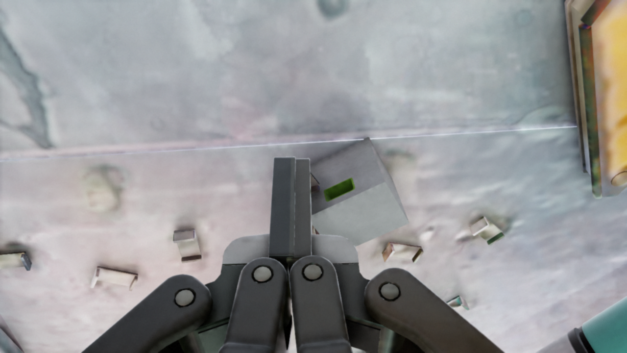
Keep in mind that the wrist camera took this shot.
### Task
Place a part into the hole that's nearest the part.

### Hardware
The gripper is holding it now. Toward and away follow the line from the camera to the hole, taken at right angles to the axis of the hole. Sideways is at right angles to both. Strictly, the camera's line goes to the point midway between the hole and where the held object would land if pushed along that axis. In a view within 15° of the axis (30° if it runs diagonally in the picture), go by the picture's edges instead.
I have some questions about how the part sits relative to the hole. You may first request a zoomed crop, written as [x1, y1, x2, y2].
[250, 120, 380, 250]
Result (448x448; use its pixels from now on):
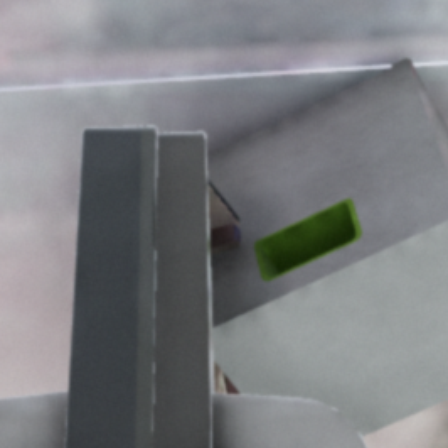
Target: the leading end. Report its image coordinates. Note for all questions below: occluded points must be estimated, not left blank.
[204, 241]
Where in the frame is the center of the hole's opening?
[307, 240]
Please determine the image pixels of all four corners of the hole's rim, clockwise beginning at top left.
[258, 242], [346, 201], [357, 237], [267, 279]
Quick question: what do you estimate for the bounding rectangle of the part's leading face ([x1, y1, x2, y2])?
[168, 217, 242, 266]
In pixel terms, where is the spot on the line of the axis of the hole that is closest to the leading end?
[299, 228]
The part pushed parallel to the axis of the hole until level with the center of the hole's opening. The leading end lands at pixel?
[213, 252]
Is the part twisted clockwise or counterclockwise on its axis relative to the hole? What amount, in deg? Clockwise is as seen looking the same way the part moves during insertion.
clockwise, 13°
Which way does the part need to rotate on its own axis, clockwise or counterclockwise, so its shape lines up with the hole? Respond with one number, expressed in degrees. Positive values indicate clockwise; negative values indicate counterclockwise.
-13
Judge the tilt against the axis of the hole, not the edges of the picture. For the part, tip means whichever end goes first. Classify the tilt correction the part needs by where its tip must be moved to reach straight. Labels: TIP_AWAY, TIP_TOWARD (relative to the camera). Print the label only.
TIP_TOWARD
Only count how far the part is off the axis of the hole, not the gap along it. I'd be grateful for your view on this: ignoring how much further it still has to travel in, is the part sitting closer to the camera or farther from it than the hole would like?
farther
